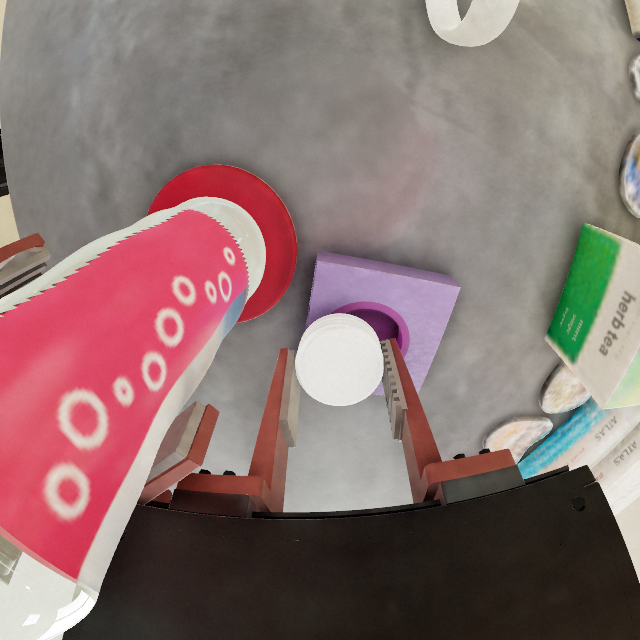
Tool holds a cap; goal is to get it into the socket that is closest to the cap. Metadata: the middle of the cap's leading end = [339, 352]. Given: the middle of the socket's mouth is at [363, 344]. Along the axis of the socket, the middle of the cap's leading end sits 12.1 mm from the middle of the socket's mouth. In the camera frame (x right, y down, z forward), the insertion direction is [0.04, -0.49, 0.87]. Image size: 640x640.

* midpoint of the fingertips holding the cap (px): [339, 360]
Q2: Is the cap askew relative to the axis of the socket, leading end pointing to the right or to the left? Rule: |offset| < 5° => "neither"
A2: neither
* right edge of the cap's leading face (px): [380, 348]
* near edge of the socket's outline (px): [360, 308]
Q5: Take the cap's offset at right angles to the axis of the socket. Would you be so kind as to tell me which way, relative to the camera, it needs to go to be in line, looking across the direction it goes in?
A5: Away from the camera
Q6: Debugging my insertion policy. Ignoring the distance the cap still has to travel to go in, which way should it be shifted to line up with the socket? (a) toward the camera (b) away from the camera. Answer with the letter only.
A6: b
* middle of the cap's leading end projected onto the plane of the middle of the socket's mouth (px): [339, 338]
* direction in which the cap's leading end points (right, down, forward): [0.07, -0.29, 0.96]
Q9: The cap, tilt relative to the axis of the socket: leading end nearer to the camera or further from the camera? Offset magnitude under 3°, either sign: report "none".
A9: further
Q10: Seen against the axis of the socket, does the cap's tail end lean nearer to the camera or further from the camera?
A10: nearer
